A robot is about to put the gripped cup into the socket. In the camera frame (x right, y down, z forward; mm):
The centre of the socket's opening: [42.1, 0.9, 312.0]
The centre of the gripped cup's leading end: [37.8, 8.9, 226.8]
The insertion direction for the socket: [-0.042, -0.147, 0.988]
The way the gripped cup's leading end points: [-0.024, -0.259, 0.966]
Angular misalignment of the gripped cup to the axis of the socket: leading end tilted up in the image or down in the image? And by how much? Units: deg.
Up, 6.5°
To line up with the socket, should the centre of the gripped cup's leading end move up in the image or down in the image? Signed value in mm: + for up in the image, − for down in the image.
-4.7
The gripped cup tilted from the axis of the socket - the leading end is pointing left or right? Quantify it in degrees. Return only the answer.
Right, 1.0°
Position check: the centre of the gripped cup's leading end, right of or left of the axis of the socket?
Left
